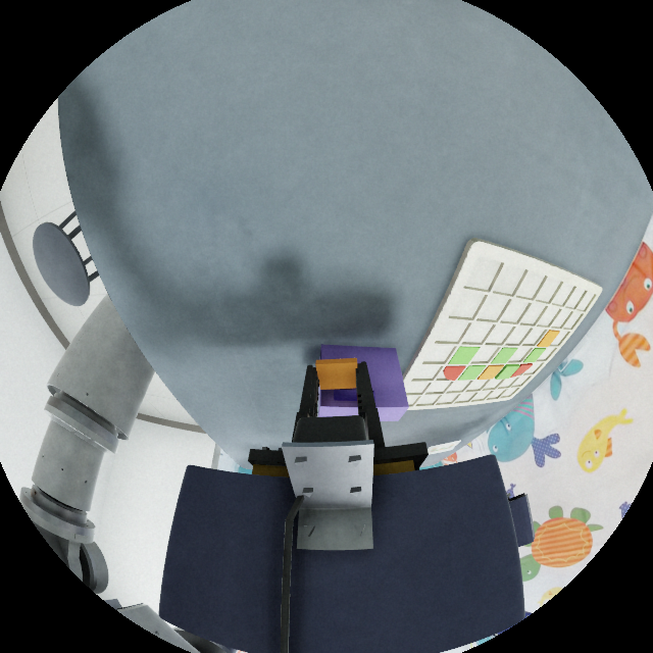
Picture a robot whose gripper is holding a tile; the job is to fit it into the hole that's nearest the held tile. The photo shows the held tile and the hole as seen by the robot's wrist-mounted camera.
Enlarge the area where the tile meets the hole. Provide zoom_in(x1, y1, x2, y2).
zoom_in(270, 300, 420, 450)
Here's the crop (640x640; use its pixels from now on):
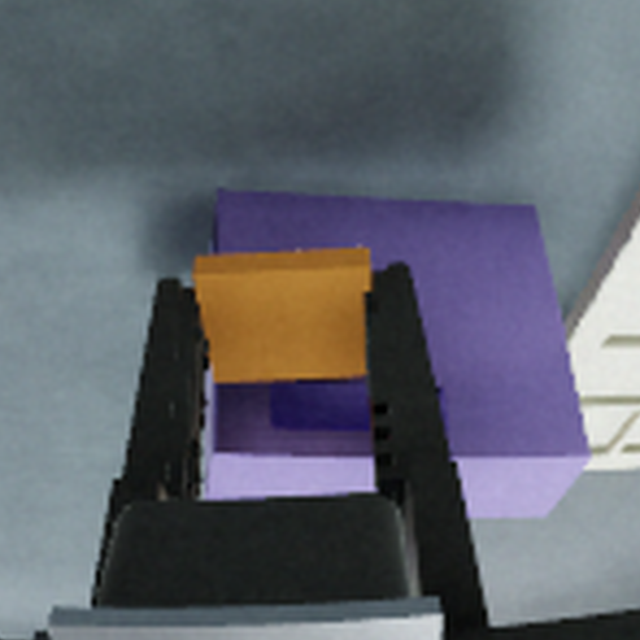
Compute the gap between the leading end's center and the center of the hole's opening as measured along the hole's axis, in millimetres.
9 mm
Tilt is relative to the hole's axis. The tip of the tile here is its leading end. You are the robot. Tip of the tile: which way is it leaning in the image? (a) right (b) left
a
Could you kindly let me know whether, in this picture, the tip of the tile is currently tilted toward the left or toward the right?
The tip is tilted toward the right.
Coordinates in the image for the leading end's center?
(293, 369)
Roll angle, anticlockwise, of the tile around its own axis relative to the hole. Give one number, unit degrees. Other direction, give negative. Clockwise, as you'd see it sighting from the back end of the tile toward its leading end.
-2
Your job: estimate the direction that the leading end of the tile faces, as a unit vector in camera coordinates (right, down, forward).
[0.10, 0.78, 0.61]
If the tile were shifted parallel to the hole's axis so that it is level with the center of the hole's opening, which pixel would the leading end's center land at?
(286, 395)
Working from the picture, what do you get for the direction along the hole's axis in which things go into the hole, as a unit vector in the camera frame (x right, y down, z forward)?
[-0.09, 0.71, 0.70]
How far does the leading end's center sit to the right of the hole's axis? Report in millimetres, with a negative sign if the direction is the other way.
-13
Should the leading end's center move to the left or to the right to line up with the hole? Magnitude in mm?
right, 13 mm
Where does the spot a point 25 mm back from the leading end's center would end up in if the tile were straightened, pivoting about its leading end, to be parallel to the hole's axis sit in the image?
(314, 280)
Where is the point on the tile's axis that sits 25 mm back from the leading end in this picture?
(281, 267)
